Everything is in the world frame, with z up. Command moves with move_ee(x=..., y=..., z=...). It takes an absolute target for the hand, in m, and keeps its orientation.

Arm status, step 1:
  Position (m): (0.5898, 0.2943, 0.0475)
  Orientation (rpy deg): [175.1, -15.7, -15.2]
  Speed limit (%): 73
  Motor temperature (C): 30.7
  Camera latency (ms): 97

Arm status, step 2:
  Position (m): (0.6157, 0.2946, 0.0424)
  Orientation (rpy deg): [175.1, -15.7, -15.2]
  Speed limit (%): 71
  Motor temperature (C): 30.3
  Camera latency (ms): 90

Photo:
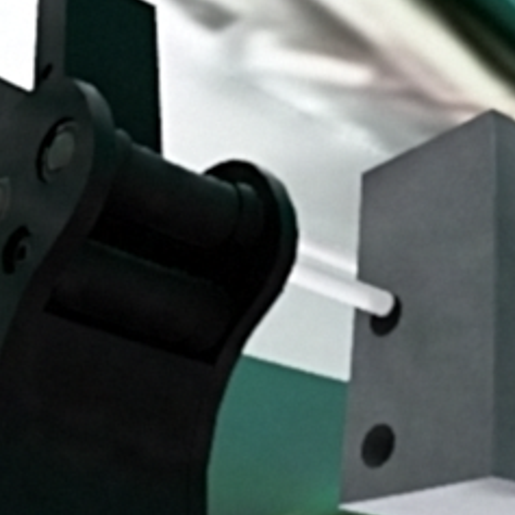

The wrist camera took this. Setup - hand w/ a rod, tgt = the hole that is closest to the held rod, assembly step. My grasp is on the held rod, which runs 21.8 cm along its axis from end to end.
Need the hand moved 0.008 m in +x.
move_ee(x=0.6237, y=0.2946, z=0.0424)

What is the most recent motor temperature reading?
30.3 C

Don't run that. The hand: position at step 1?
(0.5898, 0.2943, 0.0475)
